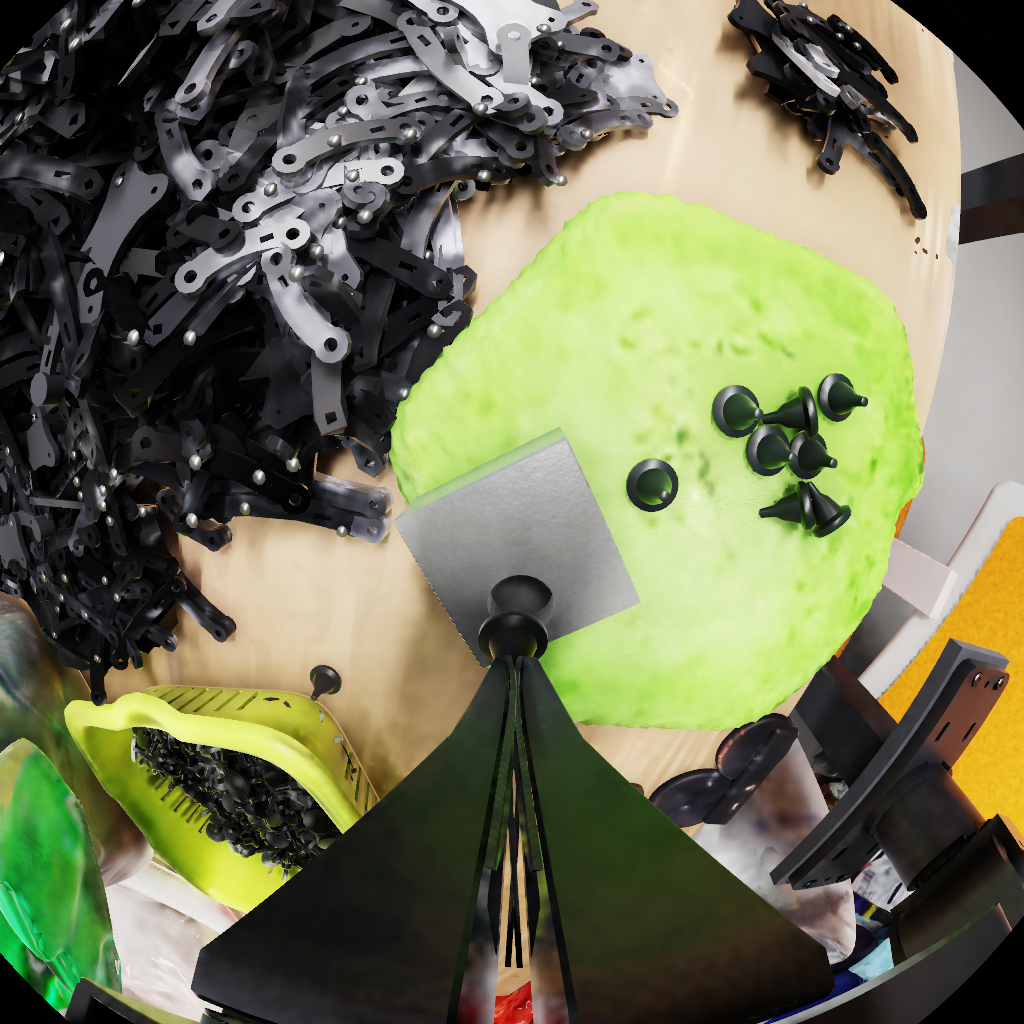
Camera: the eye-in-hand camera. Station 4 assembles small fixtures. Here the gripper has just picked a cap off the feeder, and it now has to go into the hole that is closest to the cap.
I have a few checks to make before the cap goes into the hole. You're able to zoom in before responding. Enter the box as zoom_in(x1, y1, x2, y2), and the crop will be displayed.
zoom_in(460, 550, 610, 700)
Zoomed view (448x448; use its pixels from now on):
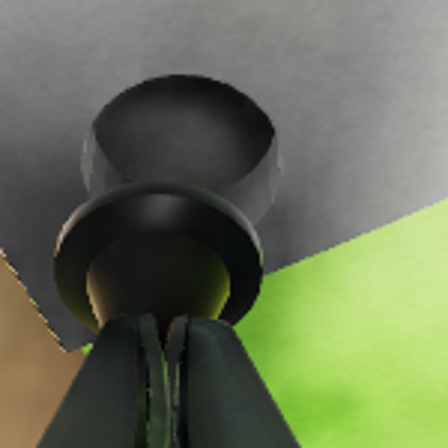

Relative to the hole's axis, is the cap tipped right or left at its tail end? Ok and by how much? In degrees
Right, 1°

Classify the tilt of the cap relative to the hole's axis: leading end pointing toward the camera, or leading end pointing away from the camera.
Toward

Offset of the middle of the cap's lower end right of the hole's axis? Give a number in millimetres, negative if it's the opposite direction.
-2

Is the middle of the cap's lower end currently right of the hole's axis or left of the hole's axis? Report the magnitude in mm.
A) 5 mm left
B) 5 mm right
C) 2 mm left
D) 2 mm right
C

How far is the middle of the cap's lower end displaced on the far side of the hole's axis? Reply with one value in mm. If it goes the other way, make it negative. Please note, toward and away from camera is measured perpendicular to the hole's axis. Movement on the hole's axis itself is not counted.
0

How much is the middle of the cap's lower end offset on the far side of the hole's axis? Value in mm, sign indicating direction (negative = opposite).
0

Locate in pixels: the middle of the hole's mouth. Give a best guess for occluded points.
(182, 166)

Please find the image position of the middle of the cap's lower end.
(159, 252)

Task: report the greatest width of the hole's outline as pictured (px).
202 px

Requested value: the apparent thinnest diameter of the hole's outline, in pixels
177 px

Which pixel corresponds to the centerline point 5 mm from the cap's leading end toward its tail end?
(157, 296)

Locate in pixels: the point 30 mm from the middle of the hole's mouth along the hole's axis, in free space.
(173, 369)

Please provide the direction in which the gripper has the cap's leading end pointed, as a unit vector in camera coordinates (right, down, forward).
[0.03, -0.43, 0.90]

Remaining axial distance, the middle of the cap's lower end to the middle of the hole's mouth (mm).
15 mm

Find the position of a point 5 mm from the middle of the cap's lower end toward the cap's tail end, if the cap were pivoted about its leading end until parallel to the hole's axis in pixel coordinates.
(156, 287)

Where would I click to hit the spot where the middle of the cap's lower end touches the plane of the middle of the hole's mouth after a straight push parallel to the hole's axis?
(164, 166)
